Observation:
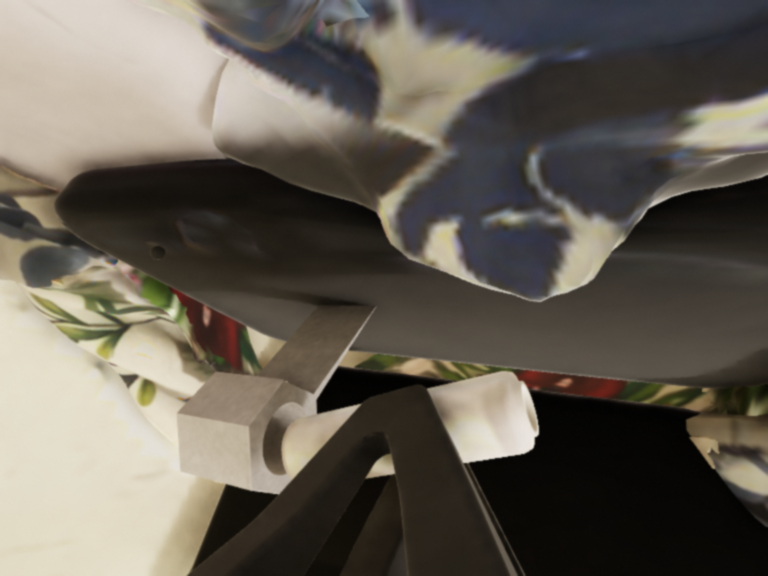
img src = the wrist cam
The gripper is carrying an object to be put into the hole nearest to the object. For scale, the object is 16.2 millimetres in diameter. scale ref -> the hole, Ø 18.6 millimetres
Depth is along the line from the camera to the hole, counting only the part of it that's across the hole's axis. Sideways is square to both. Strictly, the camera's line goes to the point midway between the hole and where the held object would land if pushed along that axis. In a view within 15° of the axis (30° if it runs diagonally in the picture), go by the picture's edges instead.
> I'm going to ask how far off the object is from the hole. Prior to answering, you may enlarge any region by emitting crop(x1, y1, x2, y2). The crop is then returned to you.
crop(160, 116, 620, 576)
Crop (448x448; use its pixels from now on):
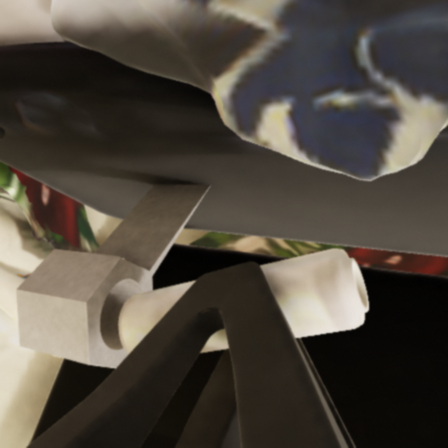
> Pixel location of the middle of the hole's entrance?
(123, 313)
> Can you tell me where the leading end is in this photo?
(133, 328)
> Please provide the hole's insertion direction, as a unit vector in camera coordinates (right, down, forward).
[-0.88, 0.00, 0.47]
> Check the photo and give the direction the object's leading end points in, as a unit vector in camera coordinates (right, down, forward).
[-0.87, 0.30, 0.39]
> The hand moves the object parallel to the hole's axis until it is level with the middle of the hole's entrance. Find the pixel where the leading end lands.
(110, 323)
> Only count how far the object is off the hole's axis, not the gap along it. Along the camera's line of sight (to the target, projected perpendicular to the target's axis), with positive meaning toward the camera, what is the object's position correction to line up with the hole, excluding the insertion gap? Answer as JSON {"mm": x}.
{"mm": -4}
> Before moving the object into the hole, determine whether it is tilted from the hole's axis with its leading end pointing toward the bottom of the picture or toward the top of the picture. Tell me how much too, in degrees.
Down, 17°
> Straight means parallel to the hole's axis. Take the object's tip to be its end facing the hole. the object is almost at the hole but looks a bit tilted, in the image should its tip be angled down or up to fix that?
its tip should be angled up.
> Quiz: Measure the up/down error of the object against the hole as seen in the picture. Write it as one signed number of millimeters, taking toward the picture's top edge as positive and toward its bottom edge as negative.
-3 mm
